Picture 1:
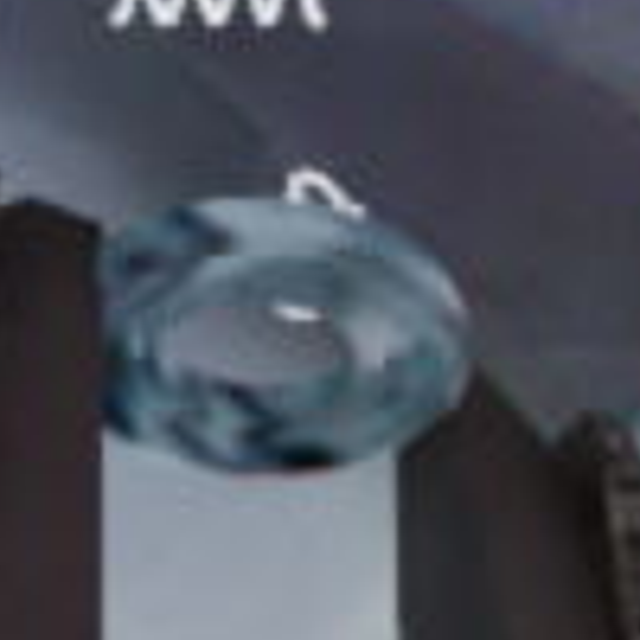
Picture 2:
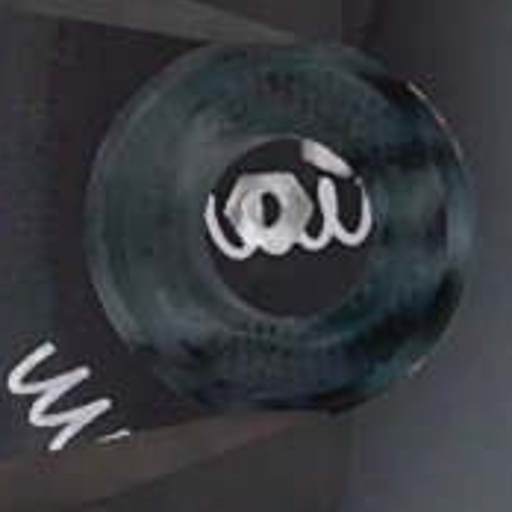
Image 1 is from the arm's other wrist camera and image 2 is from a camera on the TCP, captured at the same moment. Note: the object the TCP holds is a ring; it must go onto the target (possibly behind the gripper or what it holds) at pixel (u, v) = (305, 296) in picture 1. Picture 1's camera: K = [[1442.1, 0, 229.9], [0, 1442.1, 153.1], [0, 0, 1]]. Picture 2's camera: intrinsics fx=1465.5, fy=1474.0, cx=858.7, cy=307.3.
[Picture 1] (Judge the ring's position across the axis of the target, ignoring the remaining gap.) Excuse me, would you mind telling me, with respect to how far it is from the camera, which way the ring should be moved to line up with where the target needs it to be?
Nearer the camera
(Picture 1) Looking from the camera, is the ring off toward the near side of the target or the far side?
Far side
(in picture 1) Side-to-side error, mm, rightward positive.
-5.1 mm
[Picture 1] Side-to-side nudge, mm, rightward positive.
5.1 mm
